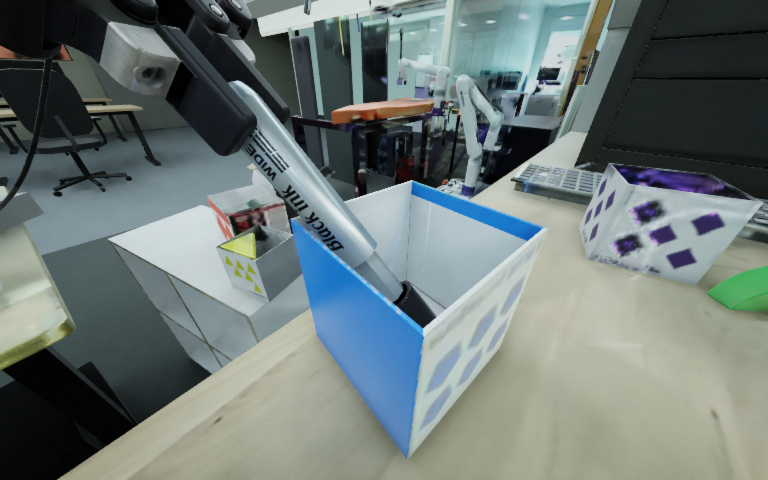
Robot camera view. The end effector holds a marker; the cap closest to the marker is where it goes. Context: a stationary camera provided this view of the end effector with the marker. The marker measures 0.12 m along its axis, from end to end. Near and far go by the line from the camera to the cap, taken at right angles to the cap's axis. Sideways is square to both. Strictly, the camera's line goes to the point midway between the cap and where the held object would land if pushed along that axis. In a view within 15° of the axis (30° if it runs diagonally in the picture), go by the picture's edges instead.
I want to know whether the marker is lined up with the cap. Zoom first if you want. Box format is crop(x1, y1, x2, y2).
crop(310, 220, 430, 340)
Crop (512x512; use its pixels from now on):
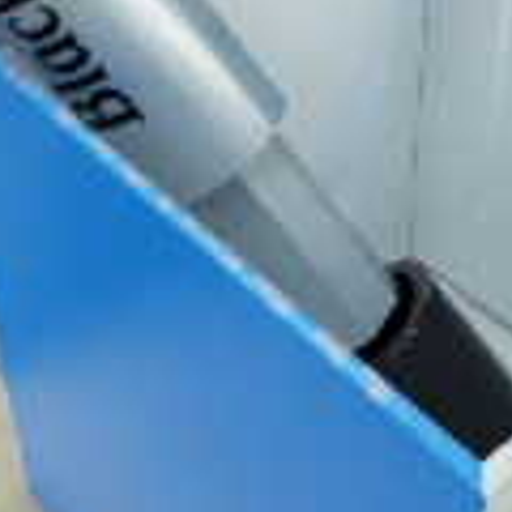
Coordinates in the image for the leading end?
(347, 318)
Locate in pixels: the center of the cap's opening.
(361, 321)
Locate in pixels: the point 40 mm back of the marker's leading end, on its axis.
(156, 90)
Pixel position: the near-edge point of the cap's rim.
(385, 348)
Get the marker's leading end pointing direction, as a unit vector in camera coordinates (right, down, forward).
[0.58, 0.75, 0.31]
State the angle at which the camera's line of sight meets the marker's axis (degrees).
61°
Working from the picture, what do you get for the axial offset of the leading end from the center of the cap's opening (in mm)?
2.5 mm
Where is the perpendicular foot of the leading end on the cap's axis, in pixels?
(350, 309)
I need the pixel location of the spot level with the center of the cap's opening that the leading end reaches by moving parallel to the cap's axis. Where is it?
(358, 330)
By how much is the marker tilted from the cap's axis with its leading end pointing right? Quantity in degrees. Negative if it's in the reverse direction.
-1
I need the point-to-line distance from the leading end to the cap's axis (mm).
1.5 mm
